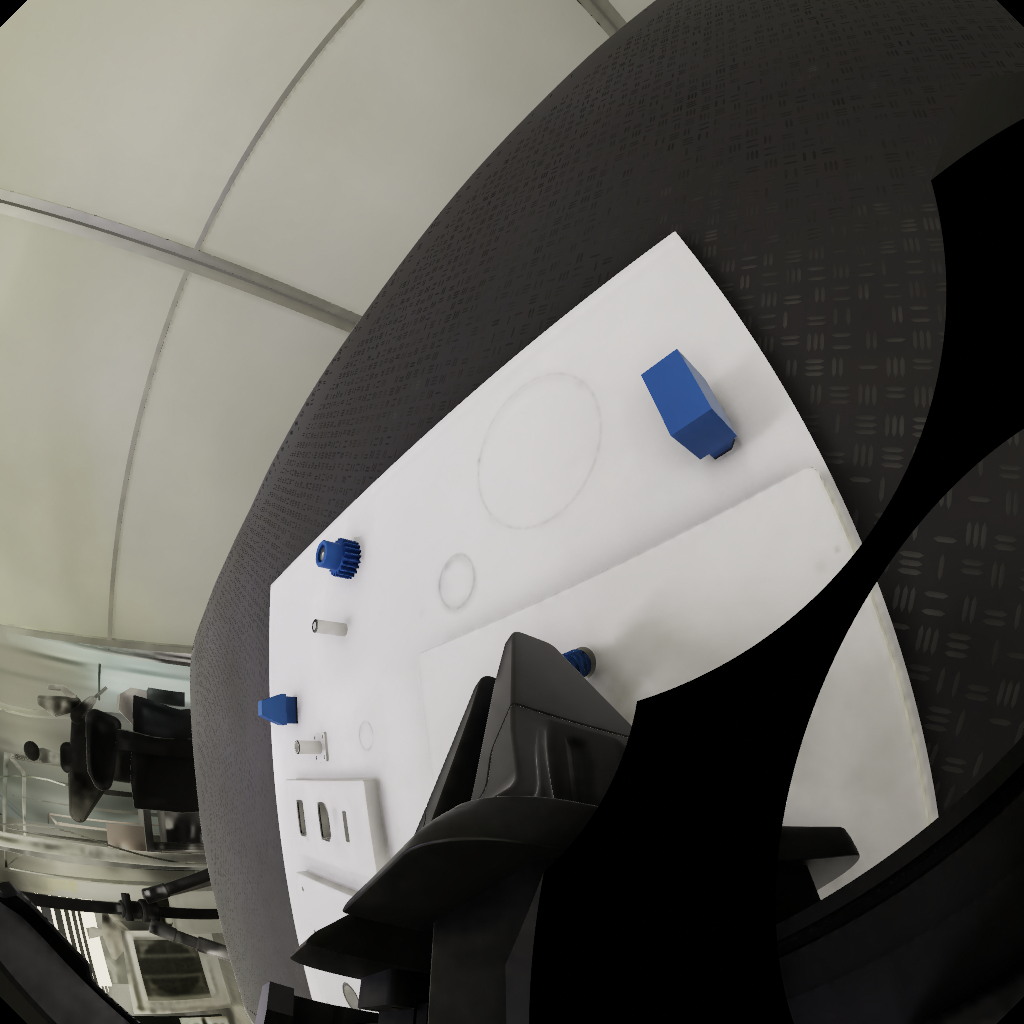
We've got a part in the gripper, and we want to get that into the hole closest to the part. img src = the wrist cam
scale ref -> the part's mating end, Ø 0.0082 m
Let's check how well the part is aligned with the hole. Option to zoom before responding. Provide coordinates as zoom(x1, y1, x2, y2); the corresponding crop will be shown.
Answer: zoom(540, 620, 640, 720)
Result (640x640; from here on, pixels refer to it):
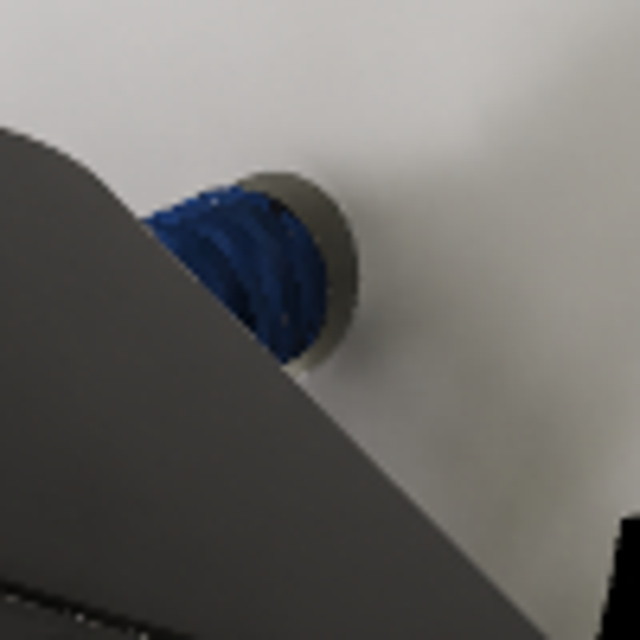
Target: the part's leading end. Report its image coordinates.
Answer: (244, 278)
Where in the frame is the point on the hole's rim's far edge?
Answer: (185, 276)
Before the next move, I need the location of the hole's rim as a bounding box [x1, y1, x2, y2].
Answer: [185, 173, 355, 381]
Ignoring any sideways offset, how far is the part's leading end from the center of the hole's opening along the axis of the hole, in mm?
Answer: 1.7 mm
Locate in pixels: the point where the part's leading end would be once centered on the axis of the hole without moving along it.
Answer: (245, 277)
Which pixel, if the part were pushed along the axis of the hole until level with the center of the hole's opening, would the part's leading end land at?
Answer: (268, 278)
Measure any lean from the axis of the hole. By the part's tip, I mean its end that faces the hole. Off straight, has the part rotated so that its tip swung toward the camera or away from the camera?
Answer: Away from the camera
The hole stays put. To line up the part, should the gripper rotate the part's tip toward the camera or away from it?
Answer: Rotate the tip 7° toward the camera.
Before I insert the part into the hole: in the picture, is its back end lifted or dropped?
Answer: Dropped
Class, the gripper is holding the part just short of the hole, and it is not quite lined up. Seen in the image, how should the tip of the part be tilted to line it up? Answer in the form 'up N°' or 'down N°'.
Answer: down 14°
